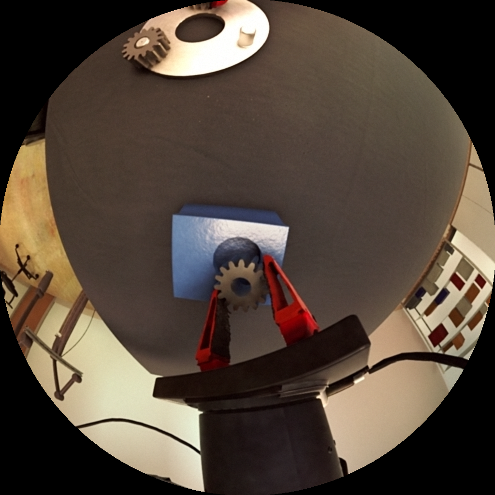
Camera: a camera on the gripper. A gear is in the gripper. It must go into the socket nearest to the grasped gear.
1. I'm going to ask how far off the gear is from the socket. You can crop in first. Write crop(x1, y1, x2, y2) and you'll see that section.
crop(170, 190, 300, 320)
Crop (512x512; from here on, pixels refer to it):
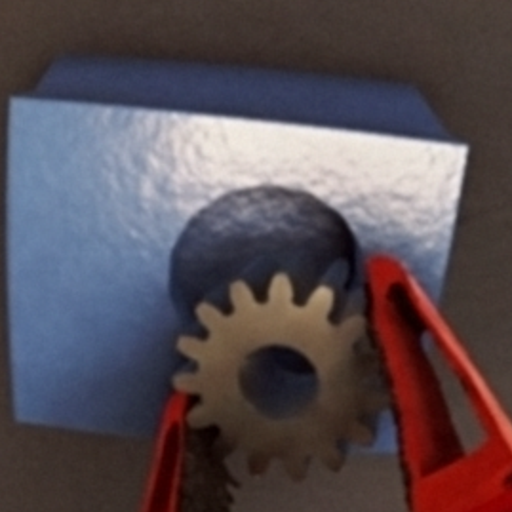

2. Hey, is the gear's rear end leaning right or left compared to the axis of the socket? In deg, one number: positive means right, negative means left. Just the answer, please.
-14

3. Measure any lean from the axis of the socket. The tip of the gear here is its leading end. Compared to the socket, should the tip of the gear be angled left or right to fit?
Left.

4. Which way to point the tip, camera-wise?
Toward the camera.

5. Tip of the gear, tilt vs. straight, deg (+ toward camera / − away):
-10°

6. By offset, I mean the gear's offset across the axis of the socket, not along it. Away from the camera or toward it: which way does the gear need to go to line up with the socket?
toward

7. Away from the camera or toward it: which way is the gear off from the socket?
away
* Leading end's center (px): (302, 342)
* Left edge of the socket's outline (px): (169, 293)
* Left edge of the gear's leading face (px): (211, 349)
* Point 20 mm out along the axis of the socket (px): (270, 316)
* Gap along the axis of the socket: 7 mm
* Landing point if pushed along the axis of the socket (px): (299, 329)
